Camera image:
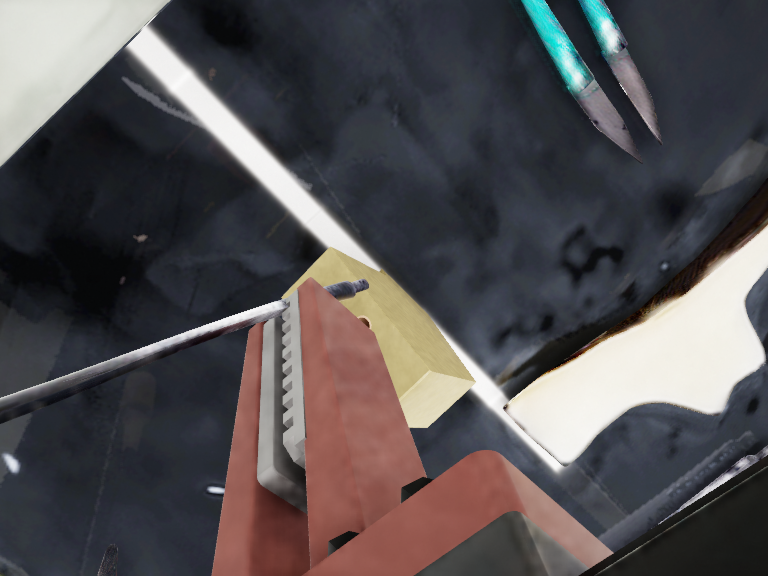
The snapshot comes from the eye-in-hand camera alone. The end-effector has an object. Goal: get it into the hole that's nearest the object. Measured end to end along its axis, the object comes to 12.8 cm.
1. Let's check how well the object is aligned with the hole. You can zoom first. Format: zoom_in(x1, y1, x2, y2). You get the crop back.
zoom_in(290, 210, 460, 380)
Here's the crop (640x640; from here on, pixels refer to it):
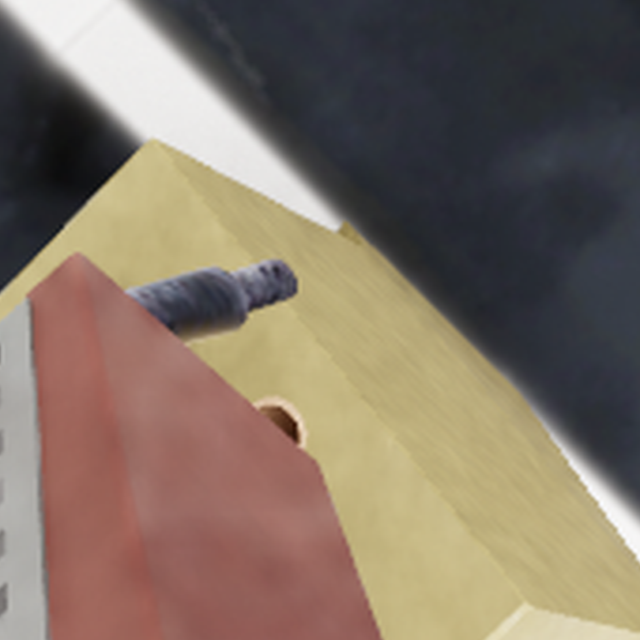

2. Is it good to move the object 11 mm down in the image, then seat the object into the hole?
No. Tilt the object's back end 17.7 degrees up in the image and 11.2 degrees farther from the camera, pivoting on its leading end. Then make that move, and slide it straight in.
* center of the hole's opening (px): (267,444)
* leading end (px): (282,278)
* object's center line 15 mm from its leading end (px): (184,311)
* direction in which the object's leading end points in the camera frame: [0.37, -0.14, 0.92]
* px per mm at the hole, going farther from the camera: 12.7
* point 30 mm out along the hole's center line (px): (18,363)
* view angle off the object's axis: 24.8 degrees
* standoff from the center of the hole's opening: 5 mm
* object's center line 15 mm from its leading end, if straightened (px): (167,224)
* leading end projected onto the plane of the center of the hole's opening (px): (319,295)
